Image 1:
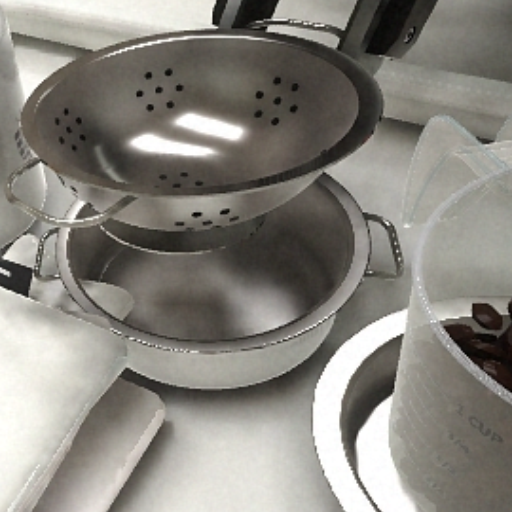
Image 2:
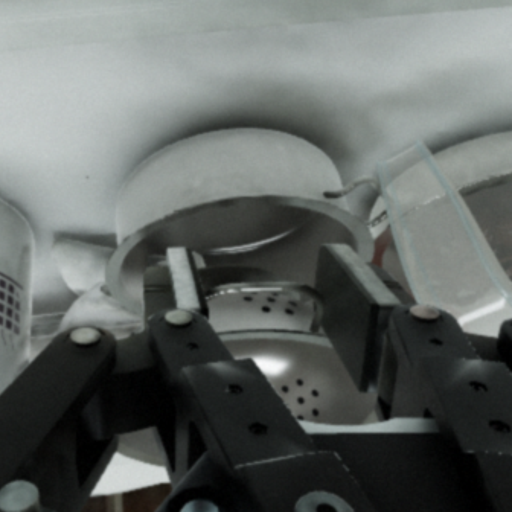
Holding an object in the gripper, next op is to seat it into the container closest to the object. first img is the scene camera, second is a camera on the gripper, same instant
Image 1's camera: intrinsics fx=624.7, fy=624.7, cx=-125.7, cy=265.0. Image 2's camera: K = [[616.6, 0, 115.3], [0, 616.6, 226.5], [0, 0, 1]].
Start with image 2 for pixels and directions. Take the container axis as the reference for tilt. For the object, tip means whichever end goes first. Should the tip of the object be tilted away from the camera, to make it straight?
No
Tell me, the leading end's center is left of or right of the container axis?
left
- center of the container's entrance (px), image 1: x=196, y=235
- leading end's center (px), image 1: x=175, y=202
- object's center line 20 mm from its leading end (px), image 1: x=178, y=154
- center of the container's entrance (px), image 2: x=236, y=273
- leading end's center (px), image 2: x=222, y=311
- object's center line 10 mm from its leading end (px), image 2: x=225, y=334
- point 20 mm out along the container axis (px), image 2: x=243, y=322
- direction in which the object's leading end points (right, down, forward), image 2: [0.00, -0.75, 0.66]
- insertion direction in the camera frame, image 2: [-0.03, -0.84, 0.55]
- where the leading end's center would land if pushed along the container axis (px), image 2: x=217, y=276
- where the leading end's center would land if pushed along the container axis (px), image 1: x=177, y=229
